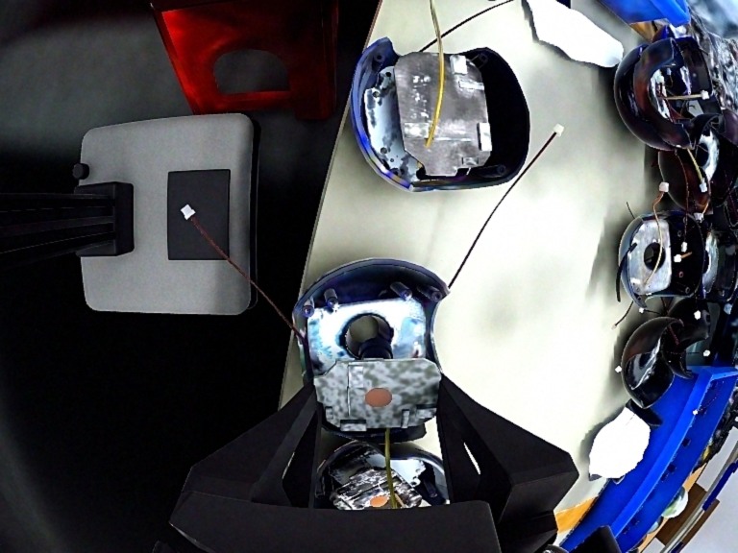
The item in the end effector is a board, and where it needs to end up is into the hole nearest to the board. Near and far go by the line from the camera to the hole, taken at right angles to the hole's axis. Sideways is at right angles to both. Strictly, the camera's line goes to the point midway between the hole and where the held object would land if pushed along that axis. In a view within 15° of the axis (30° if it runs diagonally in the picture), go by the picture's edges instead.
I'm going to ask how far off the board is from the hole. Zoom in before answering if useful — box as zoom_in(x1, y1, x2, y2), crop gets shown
zoom_in(310, 280, 460, 430)
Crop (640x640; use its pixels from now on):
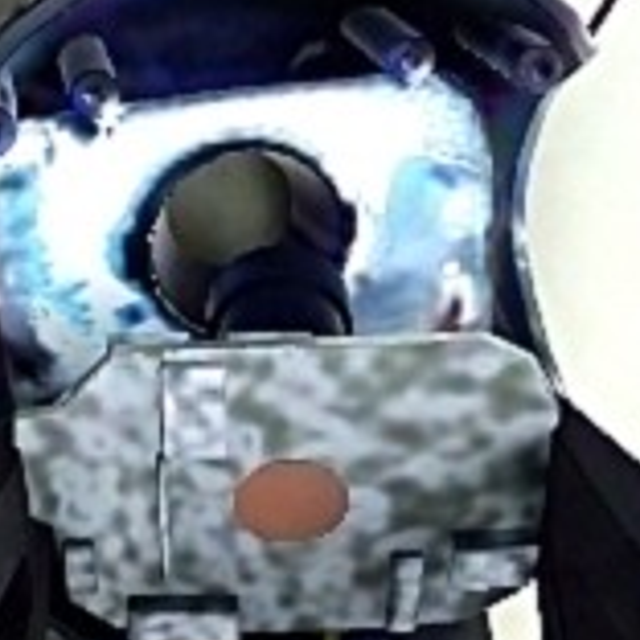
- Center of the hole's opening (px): (251, 247)
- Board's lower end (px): (278, 300)
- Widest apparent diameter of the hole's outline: 206 px
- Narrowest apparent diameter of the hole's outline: 185 px
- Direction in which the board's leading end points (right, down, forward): [-0.02, -0.39, 0.92]
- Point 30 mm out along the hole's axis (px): (313, 363)
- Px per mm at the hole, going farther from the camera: 7.8
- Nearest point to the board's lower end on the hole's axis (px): (259, 262)
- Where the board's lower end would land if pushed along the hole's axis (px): (270, 285)
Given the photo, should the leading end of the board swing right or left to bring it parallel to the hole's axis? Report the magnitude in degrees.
Left, 14 degrees
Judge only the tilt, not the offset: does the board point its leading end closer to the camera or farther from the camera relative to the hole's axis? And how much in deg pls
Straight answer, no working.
Closer, 6 degrees
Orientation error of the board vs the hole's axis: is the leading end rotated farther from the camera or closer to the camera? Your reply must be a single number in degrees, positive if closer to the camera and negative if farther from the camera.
+6
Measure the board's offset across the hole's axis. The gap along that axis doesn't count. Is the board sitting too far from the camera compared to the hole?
Yes
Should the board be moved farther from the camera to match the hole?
No
